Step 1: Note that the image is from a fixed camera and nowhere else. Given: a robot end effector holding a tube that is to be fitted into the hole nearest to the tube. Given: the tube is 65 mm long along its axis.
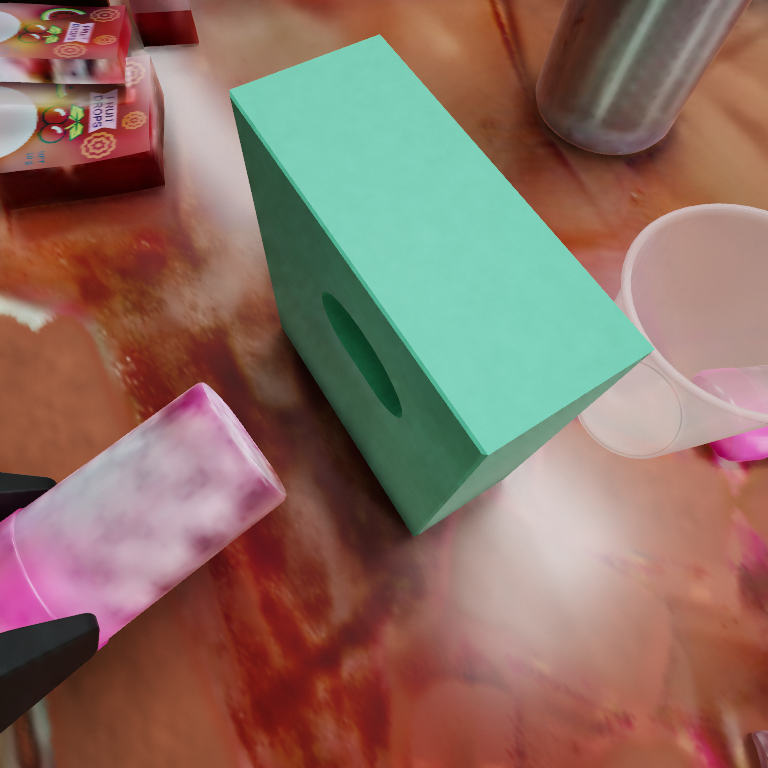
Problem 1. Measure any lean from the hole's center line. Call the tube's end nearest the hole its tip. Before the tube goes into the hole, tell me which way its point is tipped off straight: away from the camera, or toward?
Toward
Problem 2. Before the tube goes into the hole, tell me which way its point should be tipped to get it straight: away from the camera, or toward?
Away
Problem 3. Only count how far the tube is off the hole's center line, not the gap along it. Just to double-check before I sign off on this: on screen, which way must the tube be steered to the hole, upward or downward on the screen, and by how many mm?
Upward, 4 mm
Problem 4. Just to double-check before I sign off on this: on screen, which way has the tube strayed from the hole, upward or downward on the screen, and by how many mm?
Downward, 4 mm
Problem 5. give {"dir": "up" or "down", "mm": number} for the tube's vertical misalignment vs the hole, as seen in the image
{"dir": "down", "mm": 4}
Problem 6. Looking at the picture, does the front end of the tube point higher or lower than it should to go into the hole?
higher
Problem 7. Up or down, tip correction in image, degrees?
Down 9°
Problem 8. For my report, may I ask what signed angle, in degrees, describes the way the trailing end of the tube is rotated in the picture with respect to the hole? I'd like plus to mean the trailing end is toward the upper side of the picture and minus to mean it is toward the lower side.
-9°
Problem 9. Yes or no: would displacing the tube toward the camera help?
Yes
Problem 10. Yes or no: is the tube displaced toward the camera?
No
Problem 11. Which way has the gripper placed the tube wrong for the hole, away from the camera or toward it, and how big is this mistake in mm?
Away from the camera, 7 mm.
